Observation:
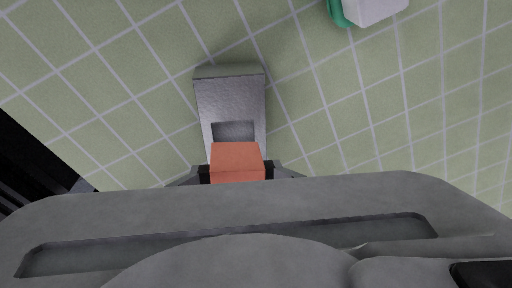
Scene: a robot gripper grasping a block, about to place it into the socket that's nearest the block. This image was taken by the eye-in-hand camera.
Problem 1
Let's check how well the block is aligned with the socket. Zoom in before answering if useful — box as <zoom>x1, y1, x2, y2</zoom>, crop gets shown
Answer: <zoom>190, 110, 290, 210</zoom>
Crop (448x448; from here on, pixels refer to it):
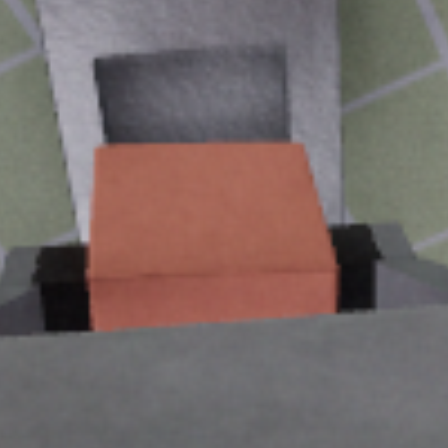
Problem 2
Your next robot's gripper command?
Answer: Roll the block 4° counterclockwise, as seen from its back end. Shift the block 2 mm farther from the camera. Then slide it straight in.
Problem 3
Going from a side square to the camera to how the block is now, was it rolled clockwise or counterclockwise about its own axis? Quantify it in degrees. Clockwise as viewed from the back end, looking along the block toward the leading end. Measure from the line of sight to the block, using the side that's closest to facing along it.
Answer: Clockwise, 1°
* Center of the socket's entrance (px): (197, 132)
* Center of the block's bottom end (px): (203, 229)
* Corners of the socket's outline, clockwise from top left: (91, 57), (285, 39), (294, 201), (116, 218)
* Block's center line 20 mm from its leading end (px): (207, 304)
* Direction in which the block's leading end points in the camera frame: [-0.10, -0.53, 0.84]
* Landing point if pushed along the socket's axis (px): (195, 124)
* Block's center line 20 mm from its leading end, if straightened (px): (208, 305)
